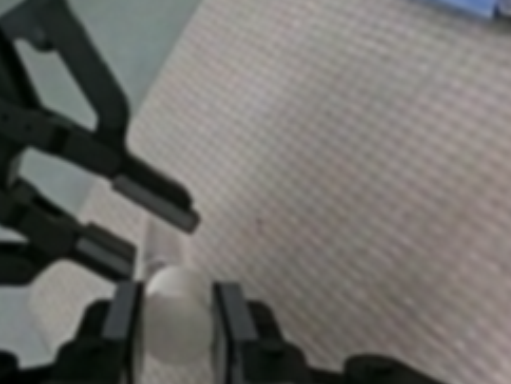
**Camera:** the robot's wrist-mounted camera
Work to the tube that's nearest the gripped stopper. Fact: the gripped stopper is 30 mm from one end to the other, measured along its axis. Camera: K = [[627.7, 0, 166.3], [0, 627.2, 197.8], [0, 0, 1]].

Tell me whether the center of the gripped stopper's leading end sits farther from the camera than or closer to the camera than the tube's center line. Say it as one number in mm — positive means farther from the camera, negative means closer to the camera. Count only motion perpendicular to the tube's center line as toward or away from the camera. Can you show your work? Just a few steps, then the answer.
Leading end at (175, 291), tube at (164, 286)
Gap along the axis ≈ 16.9 mm
Pushed straight in, it lands at (174, 273)
Its miss has a component of 12.8 px closer to the camera
Scale that way ≈ 2.98 px/mm
Offset = 12.8 / 2.98 = 4.3 mm
Final answer: -4.3

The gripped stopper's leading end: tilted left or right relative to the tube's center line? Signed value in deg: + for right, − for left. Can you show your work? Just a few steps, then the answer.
Leading end at (175, 291)
30 mm back along its center line: (176, 331)
If it were straight, that would be at (178, 332)
The difference has a component of 2.2 px left
At about 4.05 px/mm, that's 2.2 / 4.05 = 0.5 mm
Its back end leans asin(0.5 / 30) = 1° that way, so its leading end points right
Final answer: 1

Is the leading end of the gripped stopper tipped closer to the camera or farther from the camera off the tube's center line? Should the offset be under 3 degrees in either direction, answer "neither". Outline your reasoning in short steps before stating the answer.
Leading end at (175, 291)
30 mm back along its center line: (176, 331)
If it were straight, that would be at (178, 332)
The difference has a component of 1.5 px closer to the camera
At about 3.8 px/mm, that's 1.5 / 3.8 = 0.4 mm
Its back end leans asin(0.4 / 30) = 1° that way, so its leading end points farther from the camera
Final answer: neither
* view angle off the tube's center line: 19 degrees
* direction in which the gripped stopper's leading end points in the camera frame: [0.01, -0.18, 0.98]
